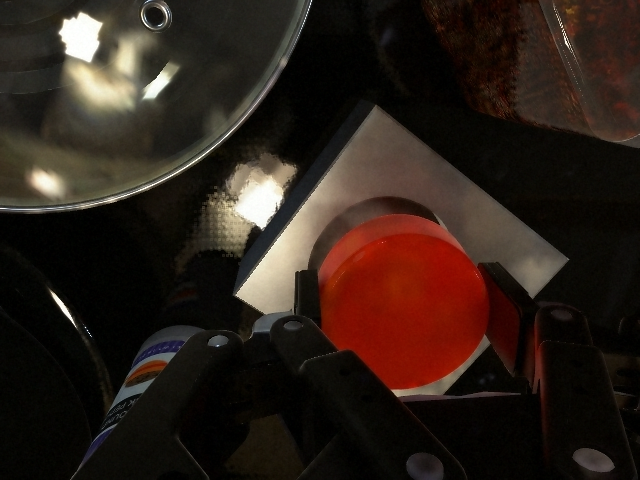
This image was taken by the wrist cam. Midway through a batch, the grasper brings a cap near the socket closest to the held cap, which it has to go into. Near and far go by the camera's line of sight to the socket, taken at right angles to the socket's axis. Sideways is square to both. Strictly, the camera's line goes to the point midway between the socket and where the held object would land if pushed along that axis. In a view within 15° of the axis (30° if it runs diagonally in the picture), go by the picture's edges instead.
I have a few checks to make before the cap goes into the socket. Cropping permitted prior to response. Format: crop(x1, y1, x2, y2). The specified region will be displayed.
crop(270, 140, 590, 460)
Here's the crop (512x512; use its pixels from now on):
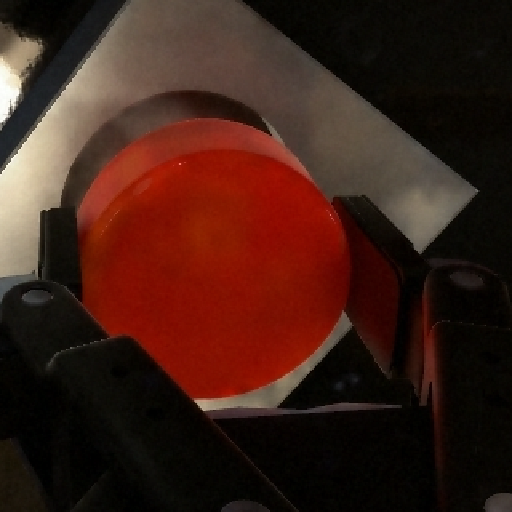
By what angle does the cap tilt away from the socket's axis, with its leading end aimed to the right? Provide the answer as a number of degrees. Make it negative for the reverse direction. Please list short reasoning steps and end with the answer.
Leading end at (196, 238)
20 mm back along its center line: (212, 280)
If it were straight, that would be at (215, 279)
The difference has a component of 3.2 px to the left
At about 4.99 px/mm, that's 3.2 / 4.99 = 0.6 mm
Its tail end leans asin(0.6 / 20) = 2° that way, so its leading end points to the right
=> 2
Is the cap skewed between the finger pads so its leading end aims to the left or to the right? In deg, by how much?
0 deg
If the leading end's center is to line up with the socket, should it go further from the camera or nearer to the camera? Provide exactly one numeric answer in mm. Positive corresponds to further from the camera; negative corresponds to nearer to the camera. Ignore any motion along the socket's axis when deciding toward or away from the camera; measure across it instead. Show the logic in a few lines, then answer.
Leading end at (196, 238), socket at (178, 207)
Gap along the axis ≈ 12.9 mm
Pushed straight in, it lands at (185, 216)
Its miss has a component of 11.1 px further from the camera
Scale that way ≈ 3.81 px/mm
Offset = 11.1 / 3.81 = 2.9 mm
=> -2.9
